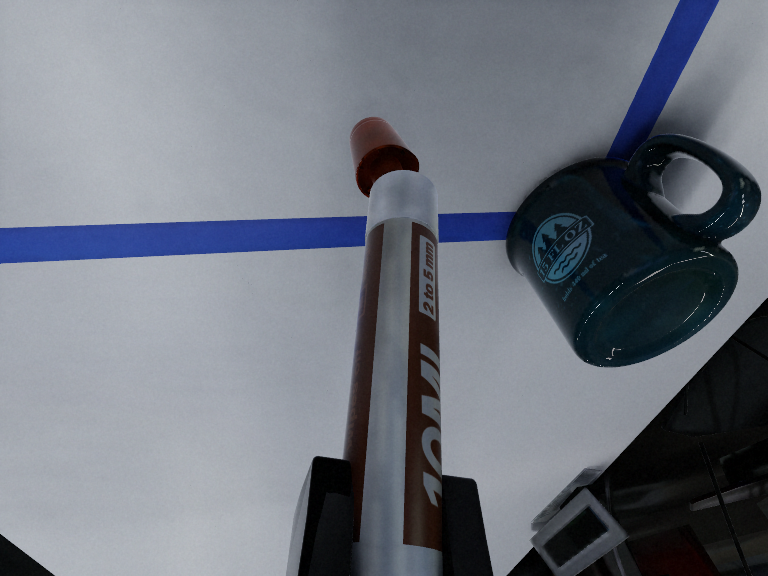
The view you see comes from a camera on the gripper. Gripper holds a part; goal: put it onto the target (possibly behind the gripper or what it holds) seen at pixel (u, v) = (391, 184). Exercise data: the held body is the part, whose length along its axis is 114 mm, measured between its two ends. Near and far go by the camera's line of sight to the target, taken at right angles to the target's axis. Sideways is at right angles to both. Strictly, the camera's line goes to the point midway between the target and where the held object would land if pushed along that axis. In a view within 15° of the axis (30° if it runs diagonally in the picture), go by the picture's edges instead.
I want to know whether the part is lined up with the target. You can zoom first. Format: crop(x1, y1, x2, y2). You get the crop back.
crop(290, 120, 490, 320)
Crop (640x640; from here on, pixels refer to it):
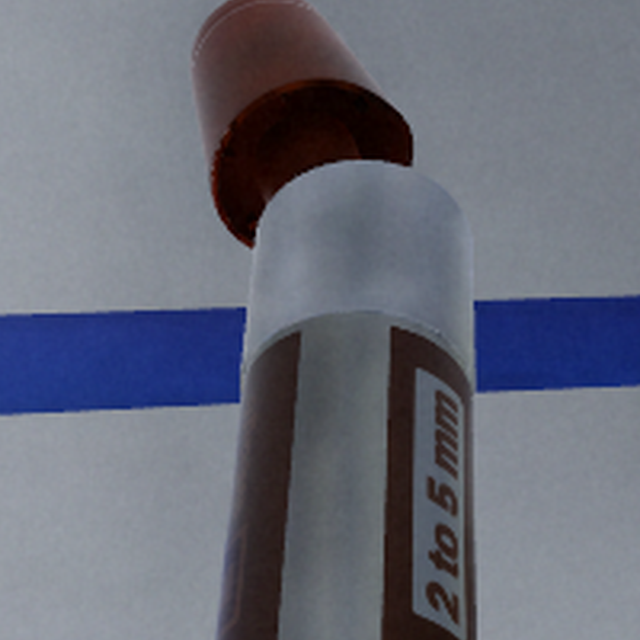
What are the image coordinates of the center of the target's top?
(323, 206)
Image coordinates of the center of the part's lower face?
(363, 245)
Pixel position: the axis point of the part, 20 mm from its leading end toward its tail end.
(355, 429)
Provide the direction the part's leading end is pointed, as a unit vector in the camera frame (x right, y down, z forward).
[0.06, -0.80, 0.59]
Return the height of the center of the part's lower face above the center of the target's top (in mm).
9.6
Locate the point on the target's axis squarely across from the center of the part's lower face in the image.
(349, 266)
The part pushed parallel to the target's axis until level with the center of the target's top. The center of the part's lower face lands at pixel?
(337, 185)
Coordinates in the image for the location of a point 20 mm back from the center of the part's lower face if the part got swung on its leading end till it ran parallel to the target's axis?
(430, 394)
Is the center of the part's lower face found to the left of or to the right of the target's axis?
right
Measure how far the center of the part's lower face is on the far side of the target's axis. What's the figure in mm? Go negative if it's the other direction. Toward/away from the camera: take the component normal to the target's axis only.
-1.4
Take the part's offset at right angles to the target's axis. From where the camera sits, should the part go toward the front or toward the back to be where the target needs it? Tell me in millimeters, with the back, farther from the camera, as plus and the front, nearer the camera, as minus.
+1.4 mm
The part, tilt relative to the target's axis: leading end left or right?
right
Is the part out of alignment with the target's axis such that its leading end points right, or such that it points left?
right
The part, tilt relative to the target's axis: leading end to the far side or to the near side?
near side
